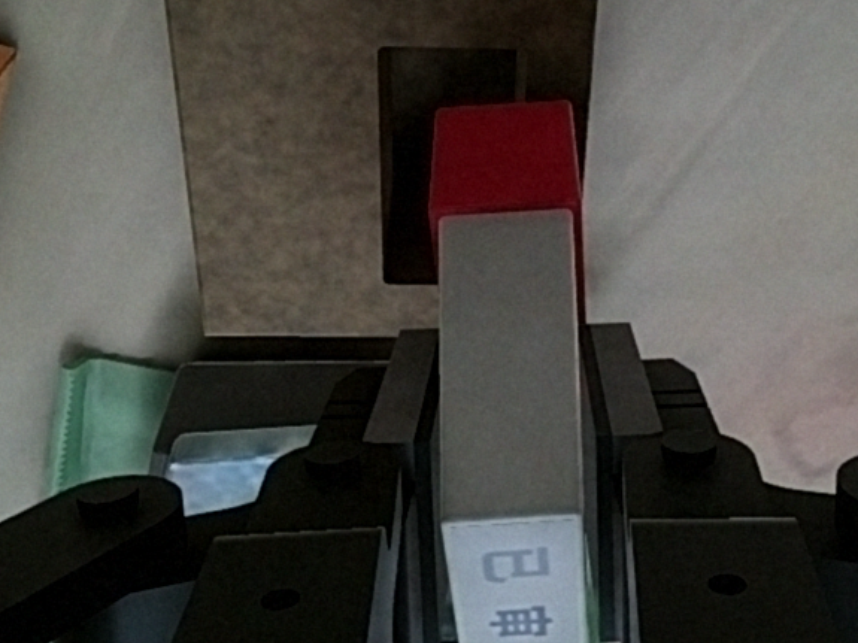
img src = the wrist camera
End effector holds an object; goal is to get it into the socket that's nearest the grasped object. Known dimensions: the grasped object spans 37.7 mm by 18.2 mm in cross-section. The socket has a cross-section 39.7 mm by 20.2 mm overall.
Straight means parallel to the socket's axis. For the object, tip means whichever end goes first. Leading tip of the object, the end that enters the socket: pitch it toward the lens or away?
Away

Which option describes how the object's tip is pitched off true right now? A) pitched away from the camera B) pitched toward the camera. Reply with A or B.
B

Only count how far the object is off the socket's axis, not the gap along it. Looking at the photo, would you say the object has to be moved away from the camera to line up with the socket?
No

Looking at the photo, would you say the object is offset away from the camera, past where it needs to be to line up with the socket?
Yes

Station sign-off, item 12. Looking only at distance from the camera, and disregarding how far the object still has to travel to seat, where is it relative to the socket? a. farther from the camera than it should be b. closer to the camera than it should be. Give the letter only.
a

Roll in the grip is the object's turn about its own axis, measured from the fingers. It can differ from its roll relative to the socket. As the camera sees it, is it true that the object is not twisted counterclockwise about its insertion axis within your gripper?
No

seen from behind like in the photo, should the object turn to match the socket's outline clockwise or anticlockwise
clockwise

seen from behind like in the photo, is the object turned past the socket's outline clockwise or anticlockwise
anticlockwise

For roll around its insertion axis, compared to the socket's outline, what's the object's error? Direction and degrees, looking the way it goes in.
Counterclockwise 6°

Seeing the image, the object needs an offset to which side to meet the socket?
The left

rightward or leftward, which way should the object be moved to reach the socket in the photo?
leftward

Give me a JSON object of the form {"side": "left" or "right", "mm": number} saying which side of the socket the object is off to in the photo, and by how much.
{"side": "right", "mm": 8.5}
